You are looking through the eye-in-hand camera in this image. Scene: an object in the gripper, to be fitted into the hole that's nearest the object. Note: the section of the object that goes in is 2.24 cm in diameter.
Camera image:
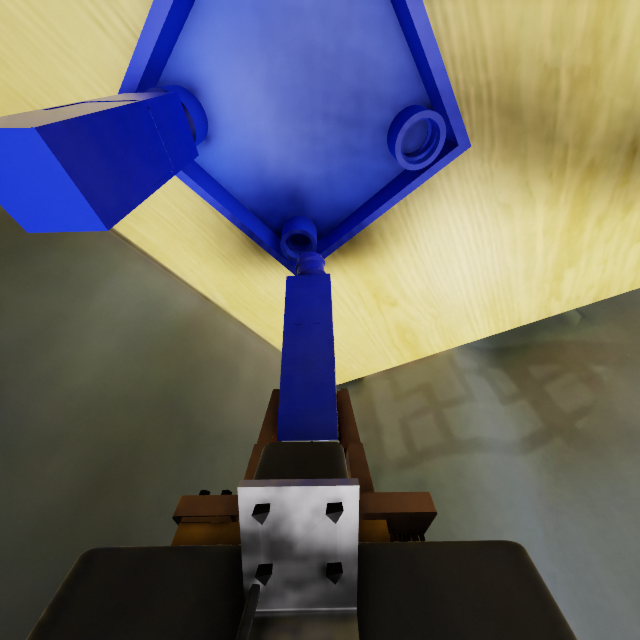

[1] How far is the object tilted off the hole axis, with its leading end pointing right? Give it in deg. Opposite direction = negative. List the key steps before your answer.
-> Leading end at [310, 260]
50 mm back along its center line: [310, 318]
If it were straight, that would be at [310, 306]
The difference has a component of 1.4 px right
At about 1.54 px/mm, that's 1.4 / 1.54 = 0.9 mm
Its tail end leans asin(0.9 / 50) = 1° that way, so its leading end points left
=> -1

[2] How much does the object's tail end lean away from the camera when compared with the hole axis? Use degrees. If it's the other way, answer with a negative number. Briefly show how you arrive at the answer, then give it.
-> If it were straight, the object would be seen about 34° from end-on
It's seen about 49° from end-on
Its tail end leans 49 - 34 = 15° away from the camera, so its leading end points towards the camera
=> 15

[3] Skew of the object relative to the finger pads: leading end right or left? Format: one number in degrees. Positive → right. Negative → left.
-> 0

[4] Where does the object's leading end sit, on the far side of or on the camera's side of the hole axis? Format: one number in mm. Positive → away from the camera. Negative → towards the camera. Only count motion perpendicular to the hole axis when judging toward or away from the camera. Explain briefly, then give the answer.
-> Leading end at [310, 260], hole at [298, 246]
Gap along the axis ≈ 29.7 mm
Pushed straight in, it lands at [311, 240]
Its miss has a component of 6.6 px towards the camera
Scale that way ≈ 1.06 px/mm
Offset = 6.6 / 1.06 = 6.2 mm
=> -6.2

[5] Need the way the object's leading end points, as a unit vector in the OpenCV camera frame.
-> [-0.02, -0.89, 0.46]

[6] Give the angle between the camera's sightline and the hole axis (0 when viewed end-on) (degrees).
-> 31°
